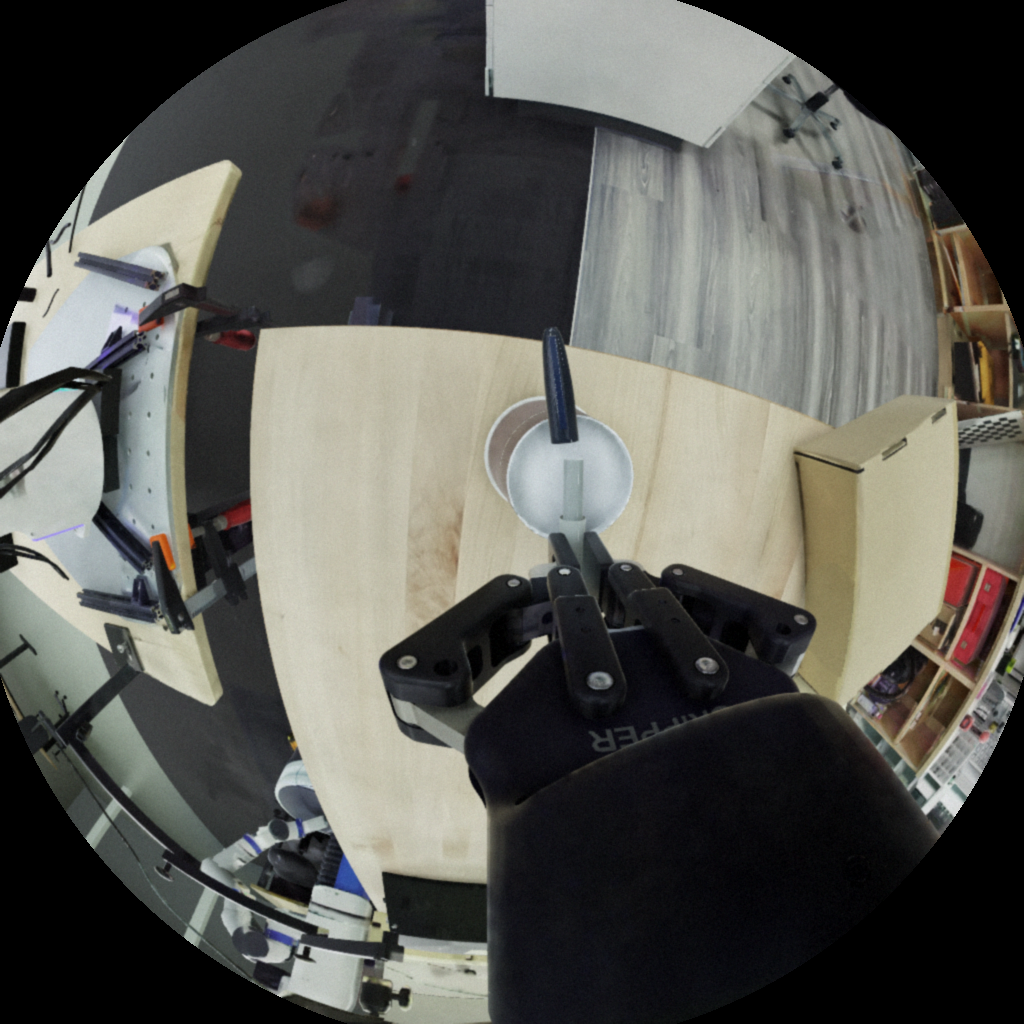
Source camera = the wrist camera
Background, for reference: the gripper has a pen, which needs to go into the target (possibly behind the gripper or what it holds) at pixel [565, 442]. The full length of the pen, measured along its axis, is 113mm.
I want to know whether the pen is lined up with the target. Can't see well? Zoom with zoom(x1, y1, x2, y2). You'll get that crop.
zoom(500, 420, 620, 540)
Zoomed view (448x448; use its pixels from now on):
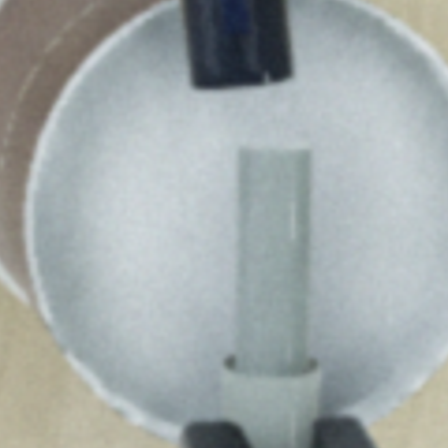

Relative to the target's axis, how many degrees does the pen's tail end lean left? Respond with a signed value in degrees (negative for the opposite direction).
6

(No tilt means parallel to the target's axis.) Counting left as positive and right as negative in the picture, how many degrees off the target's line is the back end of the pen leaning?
6°

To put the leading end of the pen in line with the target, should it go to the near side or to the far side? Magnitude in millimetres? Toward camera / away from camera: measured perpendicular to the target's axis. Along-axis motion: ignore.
Unclear from this view: probably between 9.0 mm to the near side and 13.0 mm to the far side. I'd look again from closer, or from another side.

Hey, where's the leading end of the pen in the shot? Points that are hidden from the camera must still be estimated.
[275, 145]

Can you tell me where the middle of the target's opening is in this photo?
[242, 83]

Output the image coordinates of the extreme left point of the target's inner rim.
[198, 87]

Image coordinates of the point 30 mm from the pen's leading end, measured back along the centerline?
[270, 389]

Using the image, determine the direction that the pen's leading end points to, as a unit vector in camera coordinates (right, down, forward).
[-0.02, -0.96, -0.27]

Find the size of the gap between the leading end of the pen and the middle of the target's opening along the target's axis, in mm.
7.7 mm

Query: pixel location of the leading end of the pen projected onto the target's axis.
[249, 147]

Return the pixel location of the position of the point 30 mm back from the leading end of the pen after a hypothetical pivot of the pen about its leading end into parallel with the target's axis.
[296, 388]

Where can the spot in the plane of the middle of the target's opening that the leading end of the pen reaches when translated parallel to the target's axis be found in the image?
[268, 80]

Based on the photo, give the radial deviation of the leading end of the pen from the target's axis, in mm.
3.0 mm
